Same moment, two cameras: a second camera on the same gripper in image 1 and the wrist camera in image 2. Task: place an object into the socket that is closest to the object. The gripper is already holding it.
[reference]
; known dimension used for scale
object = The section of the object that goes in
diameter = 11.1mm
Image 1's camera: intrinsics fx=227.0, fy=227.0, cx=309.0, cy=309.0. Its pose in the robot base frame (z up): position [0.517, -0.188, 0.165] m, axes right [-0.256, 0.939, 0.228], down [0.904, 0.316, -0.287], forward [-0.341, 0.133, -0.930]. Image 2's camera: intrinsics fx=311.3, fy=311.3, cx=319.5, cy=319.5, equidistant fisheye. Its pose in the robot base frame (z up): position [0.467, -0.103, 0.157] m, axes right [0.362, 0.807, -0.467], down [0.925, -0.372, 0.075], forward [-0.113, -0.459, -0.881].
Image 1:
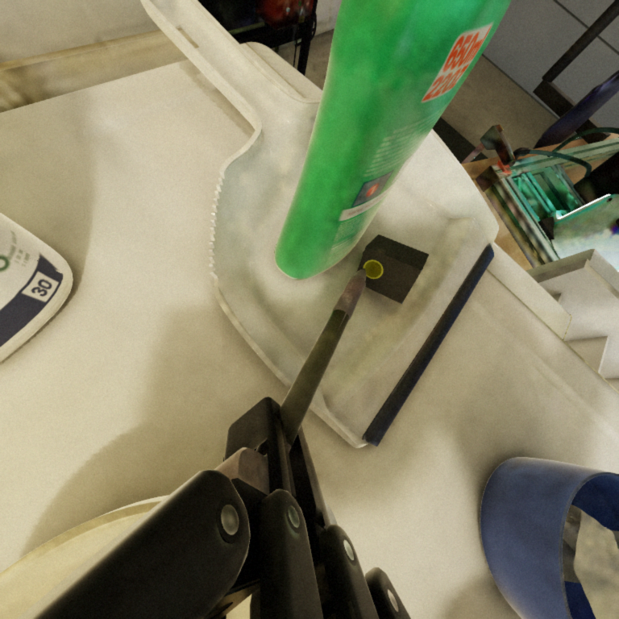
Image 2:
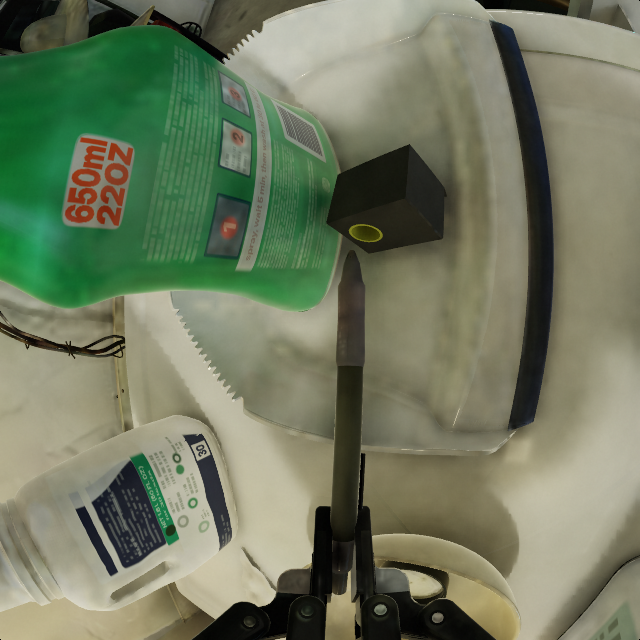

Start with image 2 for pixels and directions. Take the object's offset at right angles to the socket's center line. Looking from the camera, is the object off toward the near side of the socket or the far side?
Far side
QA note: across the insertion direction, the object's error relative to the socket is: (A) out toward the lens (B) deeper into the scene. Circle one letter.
B
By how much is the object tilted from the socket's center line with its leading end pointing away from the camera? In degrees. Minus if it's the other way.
1
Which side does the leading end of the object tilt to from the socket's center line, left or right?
Left
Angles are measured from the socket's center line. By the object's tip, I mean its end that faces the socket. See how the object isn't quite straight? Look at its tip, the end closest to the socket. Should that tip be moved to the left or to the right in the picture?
Right
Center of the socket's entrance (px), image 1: (372, 269)
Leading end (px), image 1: (363, 269)
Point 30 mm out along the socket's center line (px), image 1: (357, 288)
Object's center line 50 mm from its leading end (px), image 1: (339, 318)
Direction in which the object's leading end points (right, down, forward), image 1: [0.42, -0.64, 0.64]
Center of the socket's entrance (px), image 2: (365, 233)
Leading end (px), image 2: (351, 251)
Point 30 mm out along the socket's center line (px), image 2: (354, 299)
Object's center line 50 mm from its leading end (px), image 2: (350, 372)
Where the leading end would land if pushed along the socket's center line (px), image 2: (355, 233)
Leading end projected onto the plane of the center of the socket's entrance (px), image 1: (368, 264)
